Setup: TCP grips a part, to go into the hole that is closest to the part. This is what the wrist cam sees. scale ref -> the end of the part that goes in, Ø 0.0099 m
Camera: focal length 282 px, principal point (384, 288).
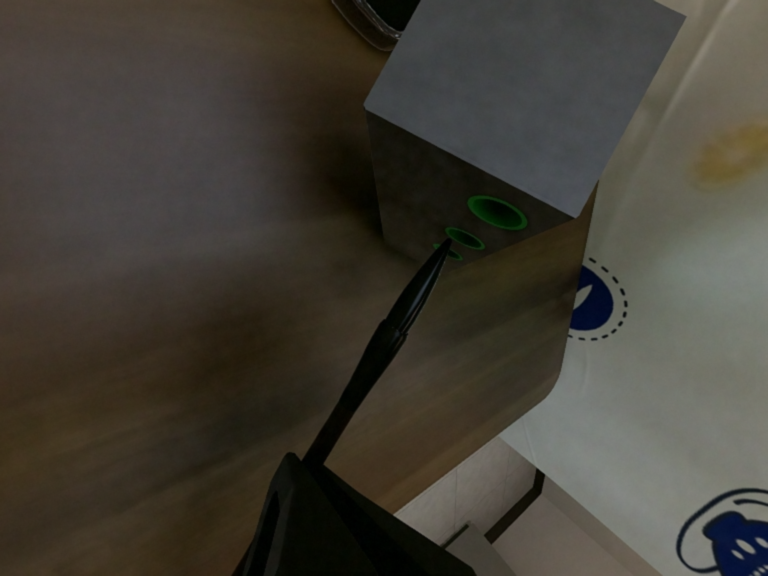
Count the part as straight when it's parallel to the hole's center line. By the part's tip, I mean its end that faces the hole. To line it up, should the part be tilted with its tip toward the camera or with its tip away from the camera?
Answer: Tilt it 5° with its tip away from the camera.
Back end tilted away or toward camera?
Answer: away
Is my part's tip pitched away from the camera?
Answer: No.
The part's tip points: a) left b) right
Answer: b
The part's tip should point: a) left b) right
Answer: a
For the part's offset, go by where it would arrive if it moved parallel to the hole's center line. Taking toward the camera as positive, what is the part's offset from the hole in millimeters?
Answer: -1.9 mm
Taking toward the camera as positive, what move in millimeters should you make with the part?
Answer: 1.9 mm
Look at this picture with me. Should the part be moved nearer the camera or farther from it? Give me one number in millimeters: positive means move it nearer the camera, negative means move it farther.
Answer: +1.9 mm
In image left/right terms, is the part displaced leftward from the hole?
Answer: Yes
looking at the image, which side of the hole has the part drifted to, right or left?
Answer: left
